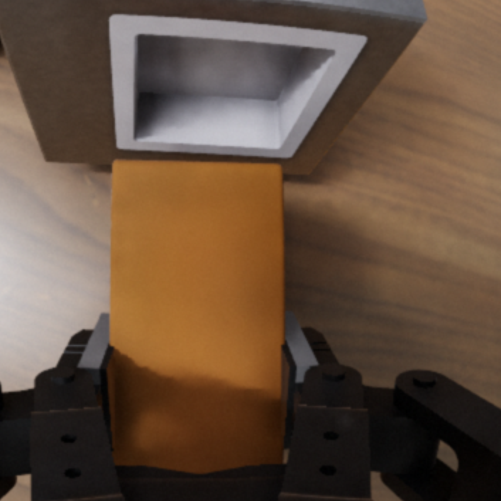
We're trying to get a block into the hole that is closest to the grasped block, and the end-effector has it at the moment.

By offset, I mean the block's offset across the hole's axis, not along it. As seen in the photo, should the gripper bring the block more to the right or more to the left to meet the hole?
It should bring it more to the right.
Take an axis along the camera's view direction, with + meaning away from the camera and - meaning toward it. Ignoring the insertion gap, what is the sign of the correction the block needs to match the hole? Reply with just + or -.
-
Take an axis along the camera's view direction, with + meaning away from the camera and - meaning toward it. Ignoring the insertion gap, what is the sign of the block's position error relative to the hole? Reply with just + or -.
+
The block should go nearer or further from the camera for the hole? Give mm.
Nearer, 18.6 mm.
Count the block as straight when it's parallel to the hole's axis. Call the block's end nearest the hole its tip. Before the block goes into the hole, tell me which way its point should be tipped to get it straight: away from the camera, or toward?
Away
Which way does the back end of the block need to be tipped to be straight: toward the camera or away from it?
The back end needs to be tipped toward the camera.
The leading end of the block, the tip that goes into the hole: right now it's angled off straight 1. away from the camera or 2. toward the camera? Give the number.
2
